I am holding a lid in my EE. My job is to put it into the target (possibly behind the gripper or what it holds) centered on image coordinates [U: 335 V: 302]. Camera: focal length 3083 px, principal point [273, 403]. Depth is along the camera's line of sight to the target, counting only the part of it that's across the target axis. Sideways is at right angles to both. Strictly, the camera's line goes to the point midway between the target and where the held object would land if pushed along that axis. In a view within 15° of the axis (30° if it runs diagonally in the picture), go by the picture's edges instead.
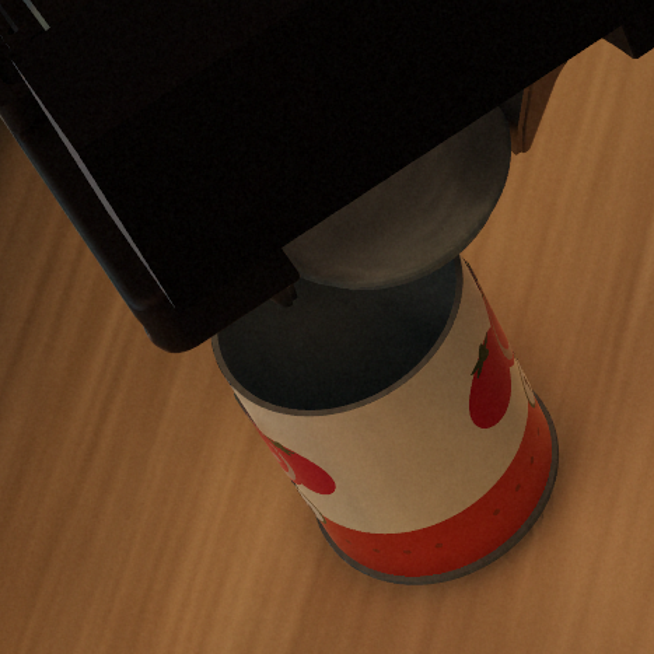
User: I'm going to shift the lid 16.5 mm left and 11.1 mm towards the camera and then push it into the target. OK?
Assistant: Not yet. Tilt the lid's top 6° away from the camera, pivoting on its bottom. Then make that move, and slide it straight in.
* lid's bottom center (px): [382, 182]
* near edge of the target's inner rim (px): [383, 391]
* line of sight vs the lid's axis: 35°
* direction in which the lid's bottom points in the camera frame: [0.28, 0.46, 0.84]
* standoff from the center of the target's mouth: 7.7 mm
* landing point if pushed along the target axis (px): [396, 209]
